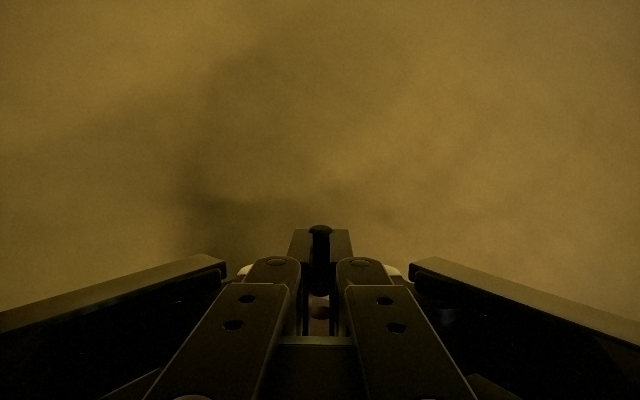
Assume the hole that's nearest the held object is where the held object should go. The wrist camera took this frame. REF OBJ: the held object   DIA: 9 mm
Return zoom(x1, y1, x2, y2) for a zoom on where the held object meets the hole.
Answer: zoom(220, 210, 370, 360)
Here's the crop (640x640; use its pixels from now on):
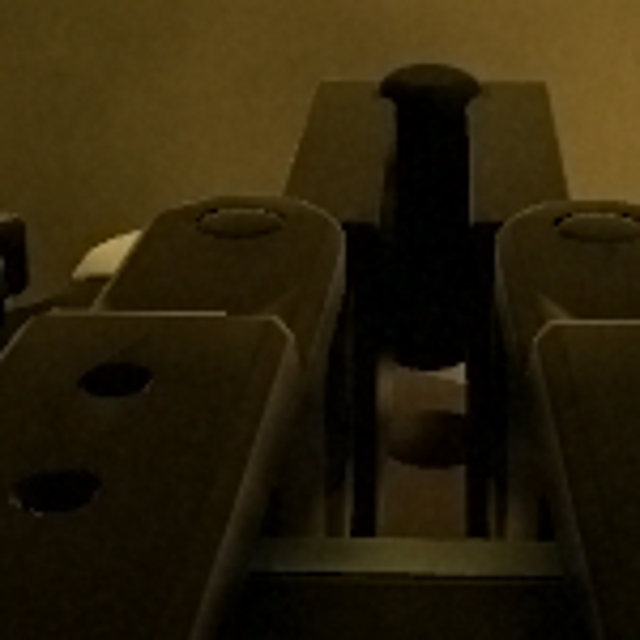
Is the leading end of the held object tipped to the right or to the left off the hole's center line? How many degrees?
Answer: 0°
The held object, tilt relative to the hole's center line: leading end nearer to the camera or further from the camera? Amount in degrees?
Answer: further, 1°
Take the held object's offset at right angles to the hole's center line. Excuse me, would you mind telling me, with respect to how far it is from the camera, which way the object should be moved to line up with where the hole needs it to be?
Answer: Farther from the camera
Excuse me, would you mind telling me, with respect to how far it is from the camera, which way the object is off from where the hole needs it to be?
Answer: Too near the camera
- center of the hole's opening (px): (434, 438)
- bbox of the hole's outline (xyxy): [378, 410, 490, 468]
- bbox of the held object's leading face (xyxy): [375, 329, 480, 379]
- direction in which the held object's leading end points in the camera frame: [-0.01, 0.97, 0.25]
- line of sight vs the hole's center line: 60°
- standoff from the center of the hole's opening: 9.8 mm
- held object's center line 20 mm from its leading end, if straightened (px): (428, 128)
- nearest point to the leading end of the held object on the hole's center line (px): (434, 335)
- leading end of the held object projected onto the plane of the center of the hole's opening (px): (427, 459)
